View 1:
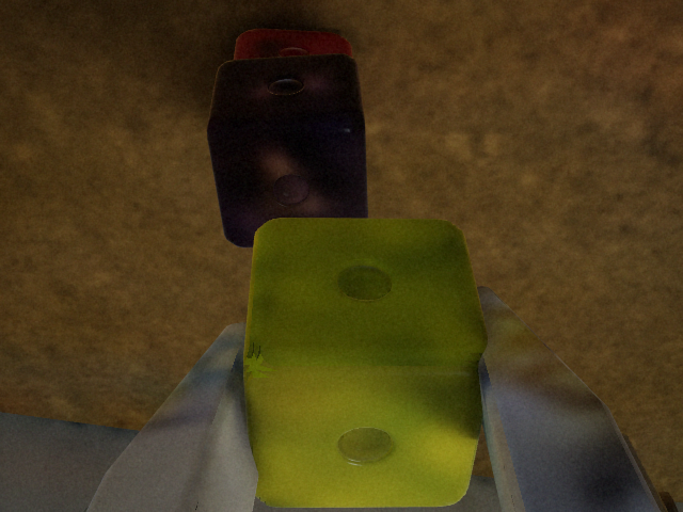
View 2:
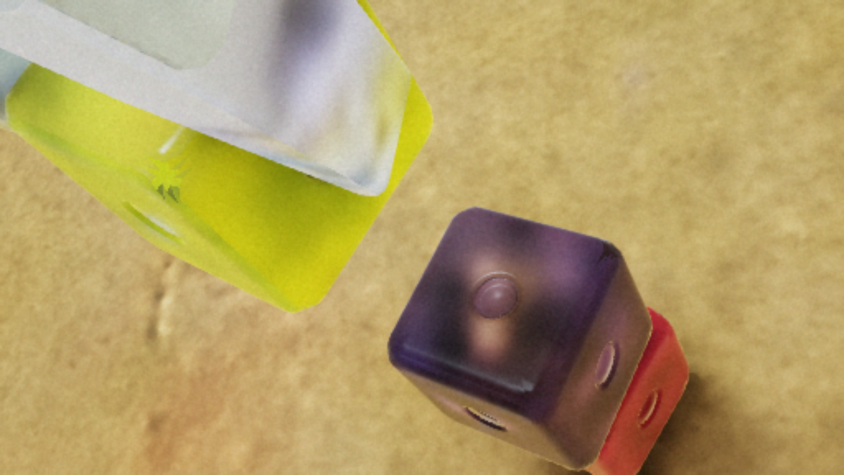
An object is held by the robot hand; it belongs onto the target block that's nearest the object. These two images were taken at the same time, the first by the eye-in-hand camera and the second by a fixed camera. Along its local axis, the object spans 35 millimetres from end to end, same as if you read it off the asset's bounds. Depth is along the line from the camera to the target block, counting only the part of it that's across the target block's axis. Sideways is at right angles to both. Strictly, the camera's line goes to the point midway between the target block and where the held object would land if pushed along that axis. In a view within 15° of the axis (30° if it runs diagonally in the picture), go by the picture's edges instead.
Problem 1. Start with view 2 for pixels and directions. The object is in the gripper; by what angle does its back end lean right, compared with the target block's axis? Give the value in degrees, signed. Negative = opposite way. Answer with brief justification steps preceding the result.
Leading end at [295, 186]
10 mm back along its center line: [260, 148]
If it were straight, that would be at [259, 148]
The difference has a component of 0.8 px right
At about 7.17 px/mm, that's 0.8 / 7.17 = 0.1 mm
Its back end leans asin(0.1 / 10) = 1° that way, so its leading end points left
Final answer: 1
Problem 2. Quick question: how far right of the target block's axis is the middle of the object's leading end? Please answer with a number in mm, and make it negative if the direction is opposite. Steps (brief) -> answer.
Leading end at [295, 186], target block at [494, 296]
Gap along the axis ≈ 45.7 mm
Pushed straight on, it lands at [415, 319]
Its miss has a component of 75.6 px left
Scale that way ≈ 5.45 px/mm
Offset = 75.6 / 5.45 = 13.9 mm
Final answer: -13.9
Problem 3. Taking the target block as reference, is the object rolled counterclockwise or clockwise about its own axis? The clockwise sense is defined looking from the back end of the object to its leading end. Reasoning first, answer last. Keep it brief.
Across its leading end, its midline runs from [228, 283] to [357, 96]
Matched to the target block, that would run from [234, 286] to [350, 95]
So it's rolled about 4° clockwise
Final answer: Clockwise
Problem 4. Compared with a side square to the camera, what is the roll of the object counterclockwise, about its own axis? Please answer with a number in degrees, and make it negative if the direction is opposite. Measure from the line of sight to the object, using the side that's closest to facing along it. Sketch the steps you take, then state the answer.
Across its leading end, its midline runs from [228, 283] to [357, 96]
Square to the camera, that would run from [206, 264] to [382, 110]
So it's rolled about 20° counterclockwise
Final answer: 20
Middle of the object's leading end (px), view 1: [355, 288]
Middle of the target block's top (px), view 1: [291, 190]
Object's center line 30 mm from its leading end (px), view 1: [363, 418]
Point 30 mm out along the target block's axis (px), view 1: [290, 274]
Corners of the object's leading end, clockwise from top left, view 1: [257, 212], [461, 213], [439, 354], [263, 354]
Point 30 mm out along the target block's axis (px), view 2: [432, 211]
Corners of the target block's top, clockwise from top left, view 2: [458, 199], [617, 240], [537, 412], [377, 351]
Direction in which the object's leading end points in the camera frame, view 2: [0.37, 0.50, 0.78]
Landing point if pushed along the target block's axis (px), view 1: [345, 154]
